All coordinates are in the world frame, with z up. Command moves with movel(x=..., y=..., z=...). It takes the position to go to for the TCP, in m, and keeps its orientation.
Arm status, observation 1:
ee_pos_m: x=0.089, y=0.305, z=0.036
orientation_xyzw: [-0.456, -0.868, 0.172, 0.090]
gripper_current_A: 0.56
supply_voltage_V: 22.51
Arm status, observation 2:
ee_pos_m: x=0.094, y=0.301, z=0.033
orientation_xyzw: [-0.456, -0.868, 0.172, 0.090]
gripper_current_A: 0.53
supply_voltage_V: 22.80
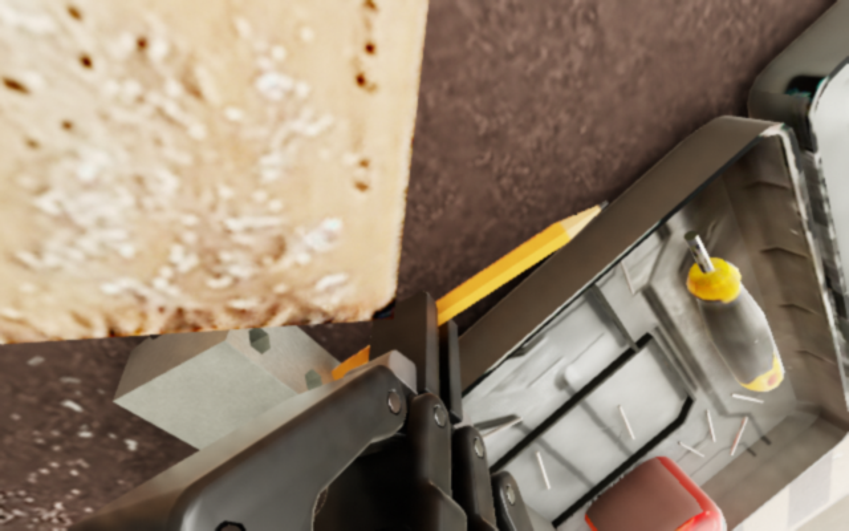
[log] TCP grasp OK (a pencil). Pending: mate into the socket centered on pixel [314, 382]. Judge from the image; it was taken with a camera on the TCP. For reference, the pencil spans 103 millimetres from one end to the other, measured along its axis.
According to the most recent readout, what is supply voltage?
22.80 V
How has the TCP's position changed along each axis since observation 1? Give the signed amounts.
x=0.005, y=-0.004, z=-0.003
